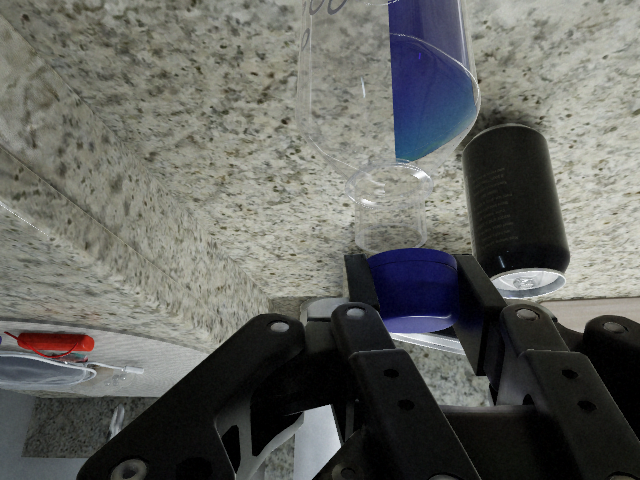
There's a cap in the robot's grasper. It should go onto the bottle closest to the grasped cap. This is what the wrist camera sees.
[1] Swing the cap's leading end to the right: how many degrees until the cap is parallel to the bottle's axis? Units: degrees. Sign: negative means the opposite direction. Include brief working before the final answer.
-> Leading end at (408, 264)
10 mm back along its center line: (410, 294)
If it were straight, that would be at (409, 294)
The difference has a component of 0.3 px to the right
At about 3.24 px/mm, that's 0.3 / 3.24 = 0.1 mm
Its tail end leans asin(0.1 / 10) = 1° that way, so its leading end points to the left
Answer: 1

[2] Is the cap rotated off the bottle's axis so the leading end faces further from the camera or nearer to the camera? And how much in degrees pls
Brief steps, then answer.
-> Leading end at (408, 264)
10 mm back along its center line: (410, 294)
If it were straight, that would be at (409, 294)
The difference has a component of 0.7 px further from the camera
At about 1.08 px/mm, that's 0.7 / 1.08 = 0.6 mm
Its tail end leans asin(0.6 / 10) = 3° that way, so its leading end points nearer to the camera
Answer: Nearer, 3°

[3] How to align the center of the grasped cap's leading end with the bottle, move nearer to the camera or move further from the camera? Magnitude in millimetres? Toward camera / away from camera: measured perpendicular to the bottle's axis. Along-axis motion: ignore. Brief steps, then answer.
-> Leading end at (408, 264), bottle at (390, 239)
Gap along the axis ≈ 14.0 mm
Pushed straight on, it lands at (406, 225)
Its miss has a component of 12.8 px nearer to the camera
Scale that way ≈ 1.3 px/mm
Offset = 12.8 / 1.3 = 9.8 mm
Answer: Further, 9.8 mm
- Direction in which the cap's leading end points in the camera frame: [0.01, -0.92, 0.38]
